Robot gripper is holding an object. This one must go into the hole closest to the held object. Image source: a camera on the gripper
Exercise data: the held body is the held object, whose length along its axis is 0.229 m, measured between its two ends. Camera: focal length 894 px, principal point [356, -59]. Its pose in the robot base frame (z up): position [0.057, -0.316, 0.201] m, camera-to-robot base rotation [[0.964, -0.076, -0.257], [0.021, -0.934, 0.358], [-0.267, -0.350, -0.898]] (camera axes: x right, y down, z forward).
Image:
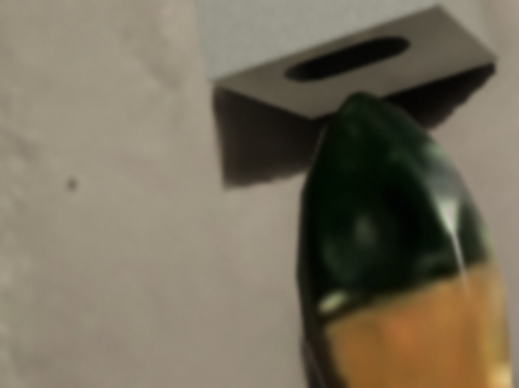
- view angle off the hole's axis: 73°
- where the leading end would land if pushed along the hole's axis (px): [351, 63]

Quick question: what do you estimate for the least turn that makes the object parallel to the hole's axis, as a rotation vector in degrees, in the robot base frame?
[1, 0, 0]

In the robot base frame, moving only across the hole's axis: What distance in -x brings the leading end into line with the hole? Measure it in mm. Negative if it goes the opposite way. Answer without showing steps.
0.1
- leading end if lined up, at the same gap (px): [353, 92]
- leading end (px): [358, 94]
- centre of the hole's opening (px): [347, 60]

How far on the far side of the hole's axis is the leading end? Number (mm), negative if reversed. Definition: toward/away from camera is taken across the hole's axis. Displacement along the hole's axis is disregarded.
2.6

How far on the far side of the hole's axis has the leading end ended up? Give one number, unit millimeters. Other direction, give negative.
2.6
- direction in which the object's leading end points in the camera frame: [-0.20, -0.89, 0.42]

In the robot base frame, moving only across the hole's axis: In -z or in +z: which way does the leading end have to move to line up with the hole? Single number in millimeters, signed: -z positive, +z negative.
-2.7
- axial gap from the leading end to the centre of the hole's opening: 6.6 mm

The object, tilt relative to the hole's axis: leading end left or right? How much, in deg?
0°
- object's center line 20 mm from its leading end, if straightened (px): [380, 198]
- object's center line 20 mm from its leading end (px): [379, 198]
